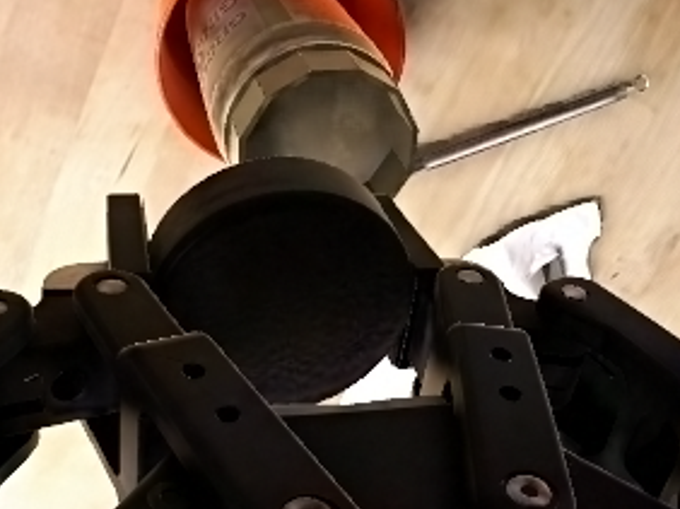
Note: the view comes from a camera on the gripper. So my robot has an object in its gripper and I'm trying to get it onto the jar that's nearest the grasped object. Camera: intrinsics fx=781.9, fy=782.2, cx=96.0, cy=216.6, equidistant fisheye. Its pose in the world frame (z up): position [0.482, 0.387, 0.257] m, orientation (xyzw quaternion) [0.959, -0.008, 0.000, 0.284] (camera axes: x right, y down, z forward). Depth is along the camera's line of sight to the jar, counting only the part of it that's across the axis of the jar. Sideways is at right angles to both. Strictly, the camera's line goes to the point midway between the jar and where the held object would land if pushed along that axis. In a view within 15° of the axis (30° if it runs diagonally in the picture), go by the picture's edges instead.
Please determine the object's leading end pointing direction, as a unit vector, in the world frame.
[0.01, -0.07, -1.00]

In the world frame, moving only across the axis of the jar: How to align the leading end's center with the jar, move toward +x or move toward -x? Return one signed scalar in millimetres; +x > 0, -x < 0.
19.4

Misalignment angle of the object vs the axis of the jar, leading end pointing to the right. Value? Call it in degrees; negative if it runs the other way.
-1.6

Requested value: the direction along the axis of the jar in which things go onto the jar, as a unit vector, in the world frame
[0.00, 0.00, -1.00]

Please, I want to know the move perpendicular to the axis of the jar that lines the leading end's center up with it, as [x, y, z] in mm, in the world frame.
[19.4, 7.3, 0.0]

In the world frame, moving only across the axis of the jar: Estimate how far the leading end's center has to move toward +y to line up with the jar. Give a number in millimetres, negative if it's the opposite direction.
7.3

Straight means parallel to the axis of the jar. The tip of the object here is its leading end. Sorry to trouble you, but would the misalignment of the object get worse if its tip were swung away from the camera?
Yes

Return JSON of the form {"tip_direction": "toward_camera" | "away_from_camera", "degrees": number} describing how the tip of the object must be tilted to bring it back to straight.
{"tip_direction": "toward_camera", "degrees": 3.8}

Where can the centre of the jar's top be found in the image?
(330, 156)

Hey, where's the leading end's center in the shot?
(269, 270)

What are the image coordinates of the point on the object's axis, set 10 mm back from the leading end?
(279, 300)

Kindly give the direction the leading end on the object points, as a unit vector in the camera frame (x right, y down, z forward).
[0.00, -0.48, 0.88]

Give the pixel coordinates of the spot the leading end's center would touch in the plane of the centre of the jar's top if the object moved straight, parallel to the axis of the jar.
(242, 185)

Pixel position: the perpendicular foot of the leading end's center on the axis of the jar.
(371, 236)

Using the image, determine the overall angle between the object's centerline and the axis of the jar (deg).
4.1
